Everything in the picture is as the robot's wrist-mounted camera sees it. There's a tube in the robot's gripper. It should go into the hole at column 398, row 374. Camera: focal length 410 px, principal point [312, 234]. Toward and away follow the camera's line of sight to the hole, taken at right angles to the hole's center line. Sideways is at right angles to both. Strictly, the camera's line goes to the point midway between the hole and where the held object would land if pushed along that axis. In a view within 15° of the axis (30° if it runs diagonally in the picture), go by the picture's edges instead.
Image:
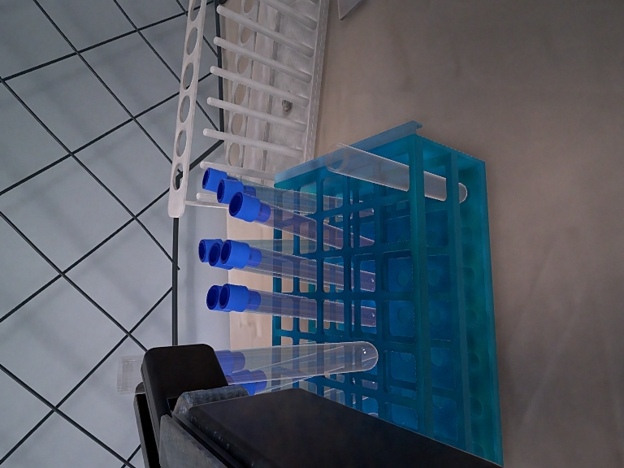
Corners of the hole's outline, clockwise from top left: [382, 349], [415, 354], [416, 400], [383, 392]
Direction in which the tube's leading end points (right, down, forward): [0.85, 0.09, 0.51]
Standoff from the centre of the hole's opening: 13 mm
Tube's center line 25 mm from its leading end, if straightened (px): [331, 361]
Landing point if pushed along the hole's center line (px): [394, 352]
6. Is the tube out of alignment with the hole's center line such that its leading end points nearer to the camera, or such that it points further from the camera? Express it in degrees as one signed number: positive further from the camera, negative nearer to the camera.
-8
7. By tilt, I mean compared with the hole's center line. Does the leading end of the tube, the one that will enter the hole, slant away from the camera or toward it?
toward
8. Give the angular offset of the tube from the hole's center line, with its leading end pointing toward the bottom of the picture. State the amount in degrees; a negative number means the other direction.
3
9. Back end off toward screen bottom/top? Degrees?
Toward screen top, 3°
